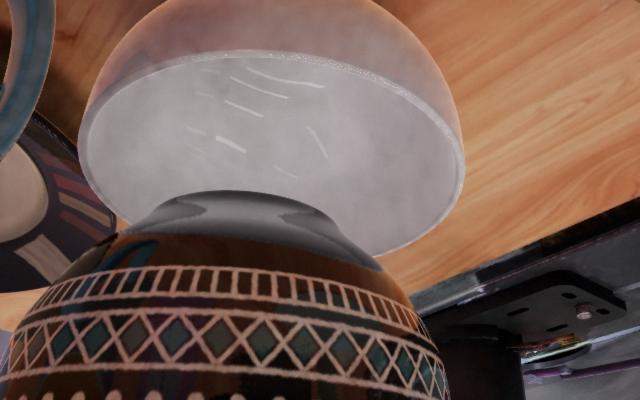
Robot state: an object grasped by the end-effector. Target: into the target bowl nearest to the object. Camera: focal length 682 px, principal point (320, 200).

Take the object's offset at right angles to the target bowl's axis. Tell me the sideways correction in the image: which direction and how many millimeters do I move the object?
Right, 6.7 mm
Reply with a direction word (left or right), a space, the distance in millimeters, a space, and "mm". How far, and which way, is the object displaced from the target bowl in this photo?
left 6.7 mm
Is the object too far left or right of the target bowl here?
left
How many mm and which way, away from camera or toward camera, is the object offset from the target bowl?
9.5 mm toward the camera.
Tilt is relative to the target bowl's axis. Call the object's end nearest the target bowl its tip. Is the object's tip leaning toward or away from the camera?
It's leaning toward the camera.
